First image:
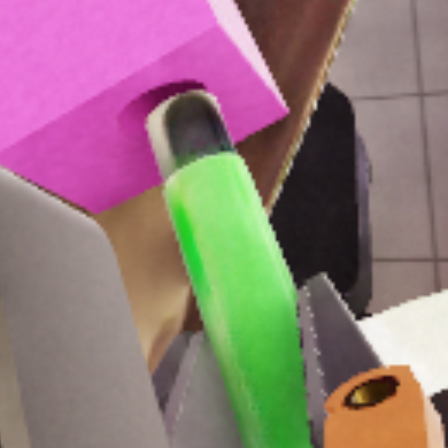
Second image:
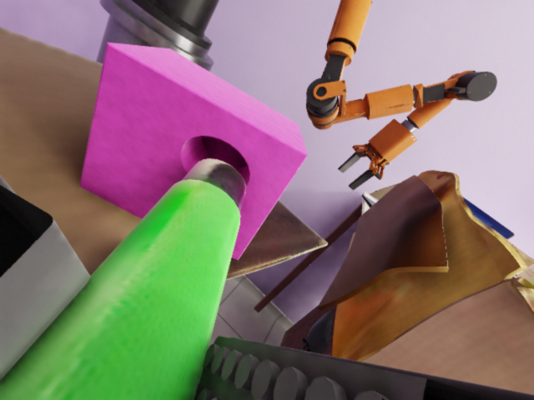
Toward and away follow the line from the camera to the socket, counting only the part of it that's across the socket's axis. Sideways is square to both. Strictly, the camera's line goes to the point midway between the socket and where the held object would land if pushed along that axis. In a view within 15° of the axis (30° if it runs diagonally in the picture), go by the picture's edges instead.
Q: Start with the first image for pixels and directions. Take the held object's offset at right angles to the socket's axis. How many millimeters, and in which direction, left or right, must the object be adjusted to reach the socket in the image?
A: 4 mm, left
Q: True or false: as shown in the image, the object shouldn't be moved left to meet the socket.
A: False
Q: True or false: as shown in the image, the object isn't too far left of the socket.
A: True
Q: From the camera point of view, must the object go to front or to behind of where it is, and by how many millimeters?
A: To front, 2 mm
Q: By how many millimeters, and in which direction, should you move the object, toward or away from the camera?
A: 2 mm toward the camera
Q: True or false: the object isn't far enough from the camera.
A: False
